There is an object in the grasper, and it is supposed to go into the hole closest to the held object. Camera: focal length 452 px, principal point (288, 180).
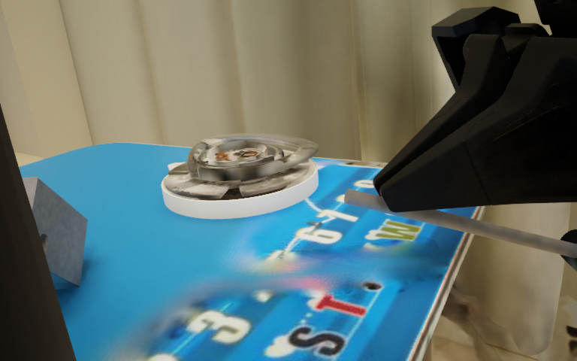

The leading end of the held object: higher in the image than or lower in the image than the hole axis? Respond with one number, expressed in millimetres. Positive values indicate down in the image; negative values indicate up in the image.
-7

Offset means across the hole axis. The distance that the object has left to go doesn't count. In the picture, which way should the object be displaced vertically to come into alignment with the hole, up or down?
Down

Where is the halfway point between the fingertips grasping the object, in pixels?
(382, 199)

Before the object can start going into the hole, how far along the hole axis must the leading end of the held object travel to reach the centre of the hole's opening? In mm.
121 mm

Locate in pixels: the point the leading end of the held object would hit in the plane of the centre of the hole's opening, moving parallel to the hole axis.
(37, 224)

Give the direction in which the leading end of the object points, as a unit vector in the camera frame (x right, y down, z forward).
[-0.96, -0.23, -0.17]

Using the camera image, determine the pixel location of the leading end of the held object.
(346, 196)

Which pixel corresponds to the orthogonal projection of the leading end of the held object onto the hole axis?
(347, 214)

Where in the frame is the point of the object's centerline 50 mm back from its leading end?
(460, 222)

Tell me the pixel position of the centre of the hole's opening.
(43, 242)

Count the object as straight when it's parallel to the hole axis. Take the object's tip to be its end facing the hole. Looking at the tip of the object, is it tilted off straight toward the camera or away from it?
Toward

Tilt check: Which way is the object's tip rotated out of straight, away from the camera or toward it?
The tip is rotated 11° toward the camera.

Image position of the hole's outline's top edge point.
(43, 233)

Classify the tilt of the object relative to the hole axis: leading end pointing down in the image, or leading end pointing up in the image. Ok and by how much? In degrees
up, 18°

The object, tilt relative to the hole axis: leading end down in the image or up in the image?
up

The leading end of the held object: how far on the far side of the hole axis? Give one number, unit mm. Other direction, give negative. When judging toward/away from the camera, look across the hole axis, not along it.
-4

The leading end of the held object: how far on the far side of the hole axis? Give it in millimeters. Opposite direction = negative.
-4
